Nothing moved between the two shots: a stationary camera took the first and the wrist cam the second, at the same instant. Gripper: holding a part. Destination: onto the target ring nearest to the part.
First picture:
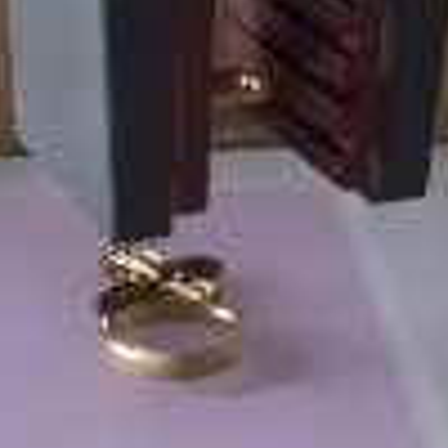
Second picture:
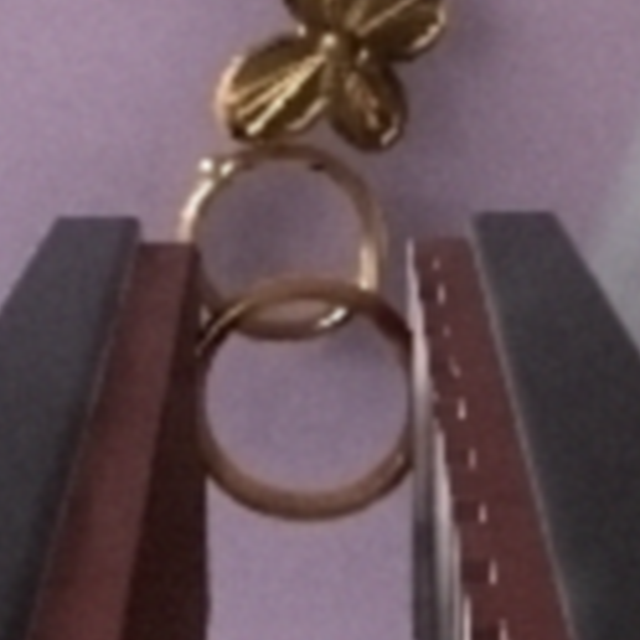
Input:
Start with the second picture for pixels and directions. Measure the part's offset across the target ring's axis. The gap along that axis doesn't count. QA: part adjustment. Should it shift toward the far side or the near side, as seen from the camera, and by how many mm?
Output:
Near side, 1.9 mm

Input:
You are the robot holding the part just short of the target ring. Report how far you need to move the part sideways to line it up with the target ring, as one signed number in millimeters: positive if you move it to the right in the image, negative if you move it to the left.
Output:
-2.4 mm

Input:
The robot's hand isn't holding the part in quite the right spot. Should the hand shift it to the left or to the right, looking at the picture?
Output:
It should shift it to the left.

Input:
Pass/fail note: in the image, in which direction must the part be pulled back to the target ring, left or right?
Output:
Left
